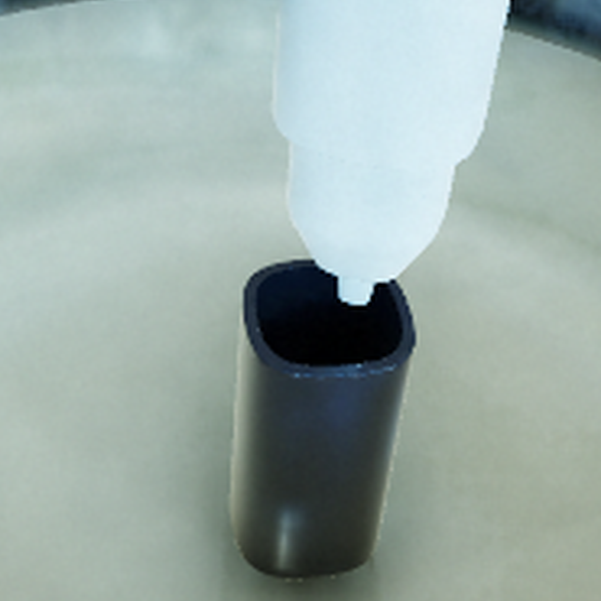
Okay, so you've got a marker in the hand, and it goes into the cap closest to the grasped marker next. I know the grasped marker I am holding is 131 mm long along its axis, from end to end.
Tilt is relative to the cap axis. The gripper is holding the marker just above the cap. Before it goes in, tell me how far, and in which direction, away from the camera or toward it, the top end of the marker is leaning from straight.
4.3 degrees, toward the camera

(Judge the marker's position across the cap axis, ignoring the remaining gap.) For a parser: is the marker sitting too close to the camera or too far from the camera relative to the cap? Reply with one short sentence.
It is too close to the camera.

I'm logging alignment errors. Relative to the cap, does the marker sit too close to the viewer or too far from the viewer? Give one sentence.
It sits too close to the viewer.

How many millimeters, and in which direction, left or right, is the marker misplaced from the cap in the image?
2 mm, right

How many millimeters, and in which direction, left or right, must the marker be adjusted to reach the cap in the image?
2 mm, left

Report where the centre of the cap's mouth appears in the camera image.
(328, 314)

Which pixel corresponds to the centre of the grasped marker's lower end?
(354, 297)

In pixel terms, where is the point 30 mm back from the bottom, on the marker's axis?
(387, 53)

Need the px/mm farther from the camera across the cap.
6.5

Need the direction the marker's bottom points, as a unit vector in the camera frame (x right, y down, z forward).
[-0.06, 0.69, 0.72]

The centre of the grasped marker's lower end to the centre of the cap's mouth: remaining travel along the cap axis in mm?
5 mm

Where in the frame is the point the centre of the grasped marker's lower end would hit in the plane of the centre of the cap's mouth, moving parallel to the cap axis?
(350, 330)
